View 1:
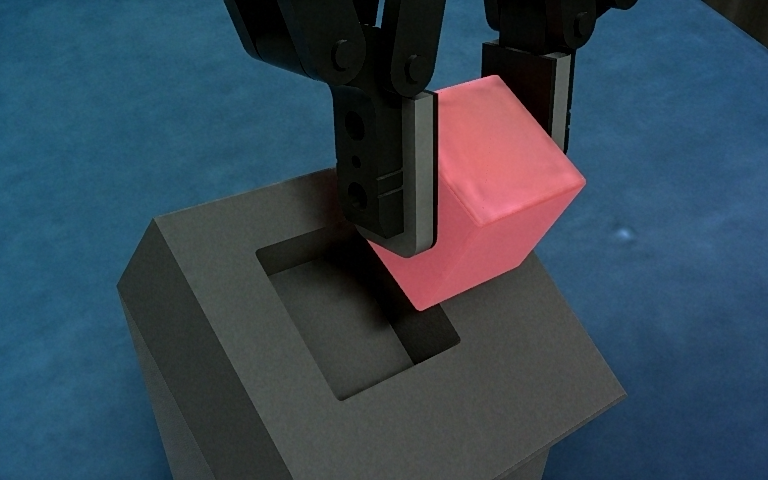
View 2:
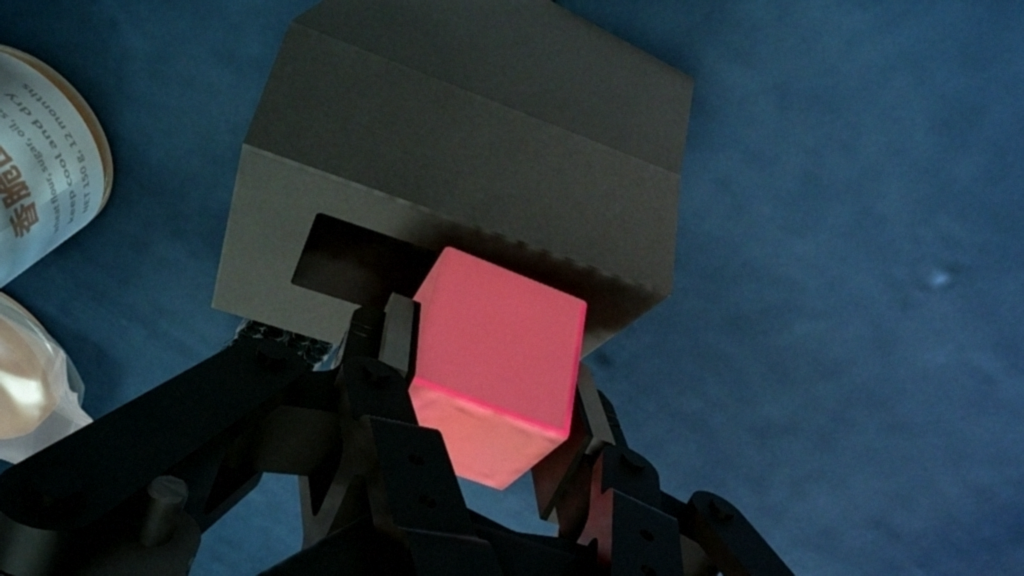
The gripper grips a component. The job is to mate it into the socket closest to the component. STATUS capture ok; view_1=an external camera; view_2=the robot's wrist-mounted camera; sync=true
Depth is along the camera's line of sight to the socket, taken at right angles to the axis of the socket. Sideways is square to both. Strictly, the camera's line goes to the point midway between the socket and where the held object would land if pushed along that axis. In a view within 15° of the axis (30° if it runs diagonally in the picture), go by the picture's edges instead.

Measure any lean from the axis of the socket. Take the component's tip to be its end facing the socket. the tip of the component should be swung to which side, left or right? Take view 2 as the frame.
left
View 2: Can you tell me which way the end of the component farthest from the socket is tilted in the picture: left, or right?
Left
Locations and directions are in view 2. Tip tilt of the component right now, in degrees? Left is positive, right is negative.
-2°
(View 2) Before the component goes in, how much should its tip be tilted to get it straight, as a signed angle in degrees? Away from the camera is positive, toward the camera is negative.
-8°
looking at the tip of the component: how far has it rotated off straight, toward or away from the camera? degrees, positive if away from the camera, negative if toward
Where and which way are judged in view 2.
+8°
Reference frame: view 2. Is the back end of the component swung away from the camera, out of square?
No
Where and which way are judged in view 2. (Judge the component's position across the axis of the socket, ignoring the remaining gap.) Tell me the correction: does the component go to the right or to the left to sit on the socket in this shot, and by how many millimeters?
To the left, 27.3 millimeters
